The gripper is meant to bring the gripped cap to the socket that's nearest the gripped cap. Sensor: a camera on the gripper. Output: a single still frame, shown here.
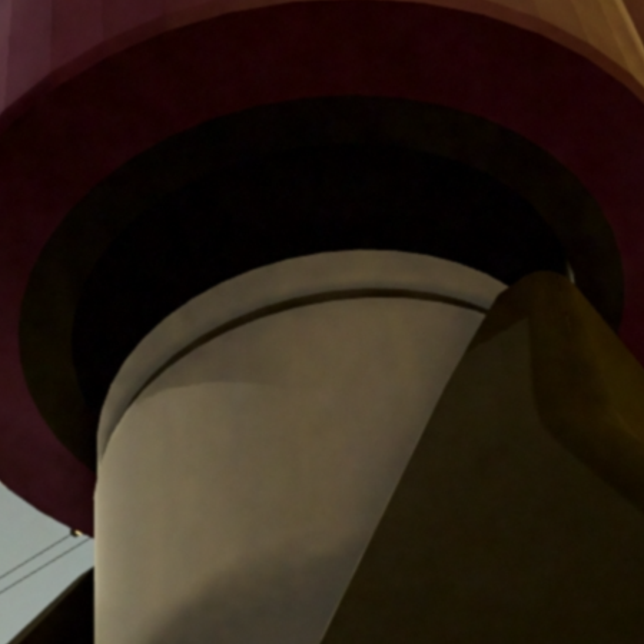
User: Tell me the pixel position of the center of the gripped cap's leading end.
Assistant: (342, 438)

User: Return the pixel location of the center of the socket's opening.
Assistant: (330, 350)

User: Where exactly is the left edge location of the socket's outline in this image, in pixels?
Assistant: (80, 389)

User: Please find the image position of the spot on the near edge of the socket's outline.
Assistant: (298, 147)

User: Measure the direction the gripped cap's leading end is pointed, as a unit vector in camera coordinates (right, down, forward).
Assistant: [-0.16, -0.72, 0.67]

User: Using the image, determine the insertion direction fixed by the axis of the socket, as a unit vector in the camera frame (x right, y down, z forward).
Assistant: [-0.15, -0.76, 0.63]

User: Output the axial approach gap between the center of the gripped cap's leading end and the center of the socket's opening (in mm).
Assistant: 4

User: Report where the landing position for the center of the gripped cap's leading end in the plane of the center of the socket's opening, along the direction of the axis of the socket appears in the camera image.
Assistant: (335, 397)

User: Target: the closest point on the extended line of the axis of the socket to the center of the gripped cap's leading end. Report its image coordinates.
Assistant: (337, 391)

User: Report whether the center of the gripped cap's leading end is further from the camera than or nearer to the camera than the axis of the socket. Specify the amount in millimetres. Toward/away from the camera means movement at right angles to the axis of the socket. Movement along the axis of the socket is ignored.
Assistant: 5 mm further

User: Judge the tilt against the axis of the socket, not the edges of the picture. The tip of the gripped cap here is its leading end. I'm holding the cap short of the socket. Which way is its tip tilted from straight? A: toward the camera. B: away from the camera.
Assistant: B

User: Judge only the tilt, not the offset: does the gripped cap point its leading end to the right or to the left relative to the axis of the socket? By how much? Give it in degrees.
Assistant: 1 degree left
